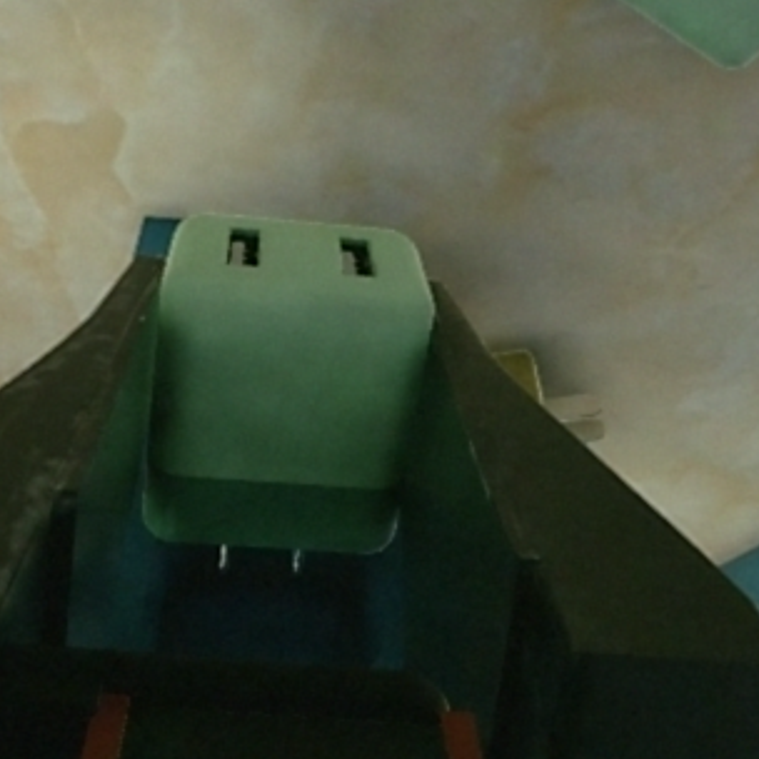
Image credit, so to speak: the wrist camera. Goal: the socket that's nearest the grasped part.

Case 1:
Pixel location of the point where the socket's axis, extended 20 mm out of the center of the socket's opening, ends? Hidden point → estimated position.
[274, 522]
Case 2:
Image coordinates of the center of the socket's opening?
[267, 575]
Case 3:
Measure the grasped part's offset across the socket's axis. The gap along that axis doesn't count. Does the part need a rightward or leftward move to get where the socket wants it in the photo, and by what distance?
Rightward, 2 mm
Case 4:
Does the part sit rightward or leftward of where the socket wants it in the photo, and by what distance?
Leftward, 2 mm
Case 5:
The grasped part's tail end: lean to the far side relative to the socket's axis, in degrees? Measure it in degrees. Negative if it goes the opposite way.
+21
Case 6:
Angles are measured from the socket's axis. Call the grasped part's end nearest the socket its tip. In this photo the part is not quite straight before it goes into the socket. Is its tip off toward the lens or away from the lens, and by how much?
Toward the lens, 21°
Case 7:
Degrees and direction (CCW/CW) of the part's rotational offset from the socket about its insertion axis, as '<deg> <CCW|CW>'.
2 CCW
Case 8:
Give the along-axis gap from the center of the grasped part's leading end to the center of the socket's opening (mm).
7 mm
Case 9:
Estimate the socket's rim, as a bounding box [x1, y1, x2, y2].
[134, 489, 385, 673]
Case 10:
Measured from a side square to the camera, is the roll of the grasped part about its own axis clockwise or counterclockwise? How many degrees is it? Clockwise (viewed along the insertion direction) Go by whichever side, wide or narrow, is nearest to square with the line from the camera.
Counterclockwise, 5 deg
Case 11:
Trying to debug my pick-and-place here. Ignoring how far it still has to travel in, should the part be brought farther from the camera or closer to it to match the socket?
Farther
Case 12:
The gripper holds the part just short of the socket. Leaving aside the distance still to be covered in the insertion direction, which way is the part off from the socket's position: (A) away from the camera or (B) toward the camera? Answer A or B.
B
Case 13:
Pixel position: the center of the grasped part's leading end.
[259, 568]
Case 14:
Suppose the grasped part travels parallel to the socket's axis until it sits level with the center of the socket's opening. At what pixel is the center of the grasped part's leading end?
[258, 585]
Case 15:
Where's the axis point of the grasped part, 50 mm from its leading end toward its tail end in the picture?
[292, 317]
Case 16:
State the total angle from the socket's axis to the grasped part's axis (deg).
21 deg
